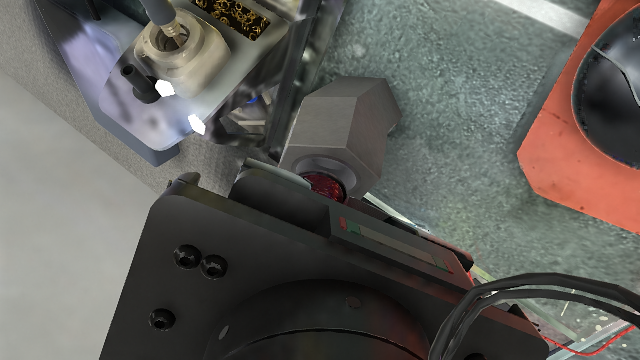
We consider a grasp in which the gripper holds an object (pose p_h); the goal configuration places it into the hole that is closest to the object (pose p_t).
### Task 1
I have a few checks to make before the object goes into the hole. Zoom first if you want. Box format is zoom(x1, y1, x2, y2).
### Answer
zoom(240, 110, 370, 240)
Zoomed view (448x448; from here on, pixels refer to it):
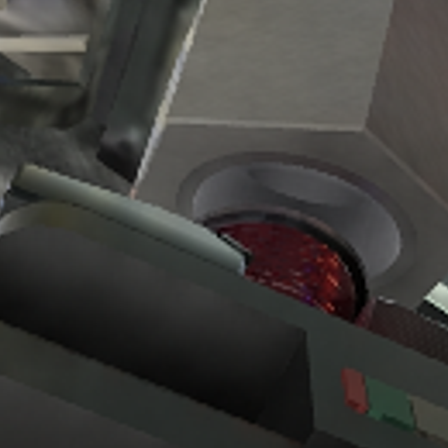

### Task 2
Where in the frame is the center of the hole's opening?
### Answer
x=295, y=228

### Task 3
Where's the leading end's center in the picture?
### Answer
x=268, y=279

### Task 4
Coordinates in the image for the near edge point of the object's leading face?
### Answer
x=285, y=207

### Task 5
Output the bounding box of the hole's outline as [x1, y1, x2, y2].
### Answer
[193, 163, 400, 285]

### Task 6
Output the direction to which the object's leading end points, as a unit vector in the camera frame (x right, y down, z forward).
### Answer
[0.16, -0.69, 0.71]

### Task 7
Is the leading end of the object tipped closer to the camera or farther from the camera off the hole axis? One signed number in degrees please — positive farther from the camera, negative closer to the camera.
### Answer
13

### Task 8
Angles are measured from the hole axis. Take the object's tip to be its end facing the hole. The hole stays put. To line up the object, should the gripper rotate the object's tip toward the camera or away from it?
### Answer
Rotate the tip 13° toward the camera.

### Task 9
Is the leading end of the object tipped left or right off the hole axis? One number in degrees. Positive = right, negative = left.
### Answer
-1

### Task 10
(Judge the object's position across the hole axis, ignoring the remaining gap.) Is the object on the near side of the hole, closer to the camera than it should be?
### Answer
No

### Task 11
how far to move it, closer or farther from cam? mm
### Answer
closer, 4.7 mm

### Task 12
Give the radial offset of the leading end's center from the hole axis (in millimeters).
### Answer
5.1 mm
